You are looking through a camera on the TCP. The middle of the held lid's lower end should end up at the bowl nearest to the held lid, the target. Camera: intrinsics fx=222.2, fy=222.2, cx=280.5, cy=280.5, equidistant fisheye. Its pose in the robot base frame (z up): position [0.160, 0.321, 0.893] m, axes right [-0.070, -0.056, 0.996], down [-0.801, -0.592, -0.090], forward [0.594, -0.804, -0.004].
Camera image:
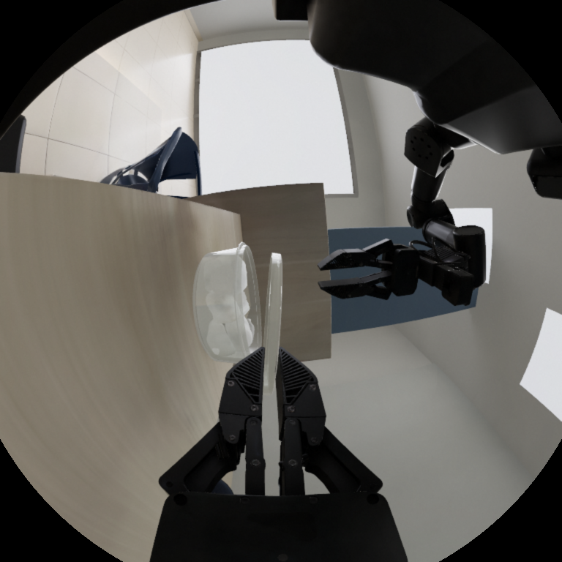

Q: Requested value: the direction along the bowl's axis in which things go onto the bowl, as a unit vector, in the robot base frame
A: [0.00, 0.00, -1.00]

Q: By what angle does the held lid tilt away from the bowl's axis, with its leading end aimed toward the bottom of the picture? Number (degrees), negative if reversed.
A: -8.9

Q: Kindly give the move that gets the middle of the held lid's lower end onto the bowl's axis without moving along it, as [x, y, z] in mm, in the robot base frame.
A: [31.2, -11.3, 0.0]

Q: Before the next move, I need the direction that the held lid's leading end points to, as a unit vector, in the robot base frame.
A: [0.09, 0.16, -0.98]

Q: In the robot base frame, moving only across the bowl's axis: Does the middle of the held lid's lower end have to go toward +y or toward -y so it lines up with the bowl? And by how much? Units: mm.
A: Can't tell exactly from this view: probably between 19.0 mm -y and 8.0 mm -y. I'd look again from closer, or from another side.

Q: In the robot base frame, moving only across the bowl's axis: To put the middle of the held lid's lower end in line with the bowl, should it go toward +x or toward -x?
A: +x

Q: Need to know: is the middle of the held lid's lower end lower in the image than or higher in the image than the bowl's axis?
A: Lower

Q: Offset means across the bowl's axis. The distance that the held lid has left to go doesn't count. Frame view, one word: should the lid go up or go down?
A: up

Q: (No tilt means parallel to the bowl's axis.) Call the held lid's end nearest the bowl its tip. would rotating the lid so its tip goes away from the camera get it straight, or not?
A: yes

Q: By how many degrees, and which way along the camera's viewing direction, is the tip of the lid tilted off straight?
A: 5.7° toward the camera

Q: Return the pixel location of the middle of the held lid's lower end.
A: (265, 323)

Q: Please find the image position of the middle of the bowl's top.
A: (253, 305)

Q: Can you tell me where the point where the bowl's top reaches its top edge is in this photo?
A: (249, 246)

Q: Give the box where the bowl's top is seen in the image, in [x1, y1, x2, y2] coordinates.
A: [241, 244, 261, 366]

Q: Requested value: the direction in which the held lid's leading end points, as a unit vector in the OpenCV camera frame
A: [-0.99, -0.08, -0.07]

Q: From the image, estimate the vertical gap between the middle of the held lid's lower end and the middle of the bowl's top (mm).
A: 15.2 mm

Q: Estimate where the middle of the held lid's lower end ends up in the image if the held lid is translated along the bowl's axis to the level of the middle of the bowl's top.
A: (252, 324)

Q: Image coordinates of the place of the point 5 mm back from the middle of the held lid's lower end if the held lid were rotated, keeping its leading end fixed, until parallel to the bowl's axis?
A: (270, 323)
